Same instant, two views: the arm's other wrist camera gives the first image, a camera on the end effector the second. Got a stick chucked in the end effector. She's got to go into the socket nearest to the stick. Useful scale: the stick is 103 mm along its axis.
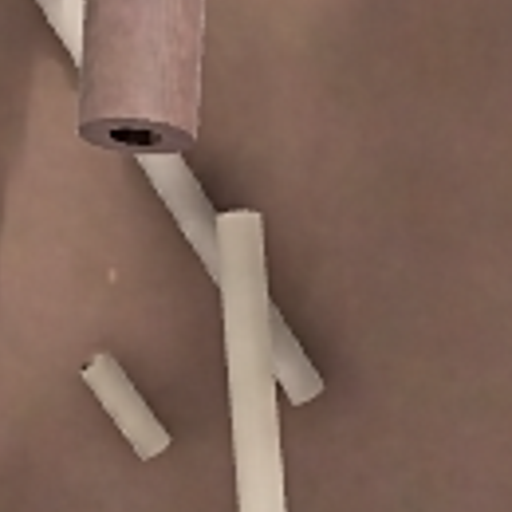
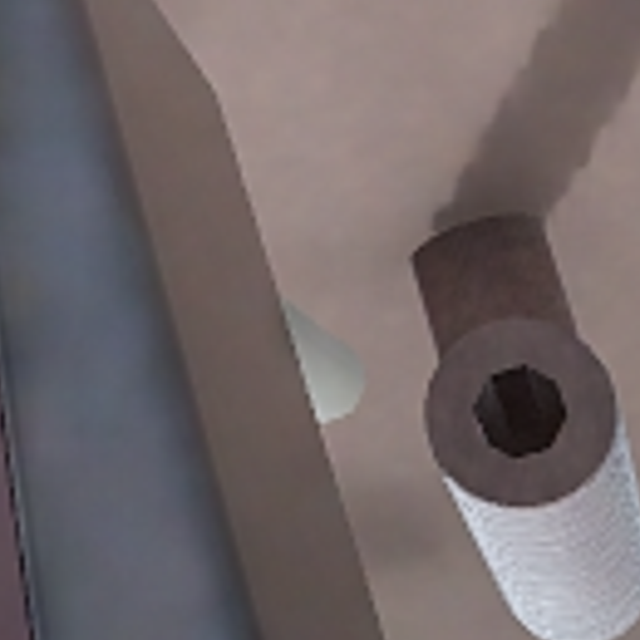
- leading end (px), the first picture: [238, 217]
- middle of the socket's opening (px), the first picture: [136, 136]
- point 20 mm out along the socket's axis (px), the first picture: [124, 346]
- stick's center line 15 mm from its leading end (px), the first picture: [251, 371]
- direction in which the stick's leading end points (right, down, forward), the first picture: [-0.09, -0.99, 0.11]
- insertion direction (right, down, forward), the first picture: [0.03, -0.99, 0.12]
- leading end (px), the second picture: [327, 381]
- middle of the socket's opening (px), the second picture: [520, 411]
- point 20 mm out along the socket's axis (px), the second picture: [490, 328]
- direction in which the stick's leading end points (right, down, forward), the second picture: [0.28, 0.33, 0.90]
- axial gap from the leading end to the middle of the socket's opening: 6 mm
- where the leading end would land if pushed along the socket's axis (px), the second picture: [341, 404]
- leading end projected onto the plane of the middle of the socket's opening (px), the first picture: [241, 154]
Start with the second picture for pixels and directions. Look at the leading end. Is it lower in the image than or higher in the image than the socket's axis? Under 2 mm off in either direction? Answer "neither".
neither
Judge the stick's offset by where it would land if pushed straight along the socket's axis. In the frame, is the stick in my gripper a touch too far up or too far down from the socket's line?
up
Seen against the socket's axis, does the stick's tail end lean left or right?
left
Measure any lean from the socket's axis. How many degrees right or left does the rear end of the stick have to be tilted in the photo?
7° right.
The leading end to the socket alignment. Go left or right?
right
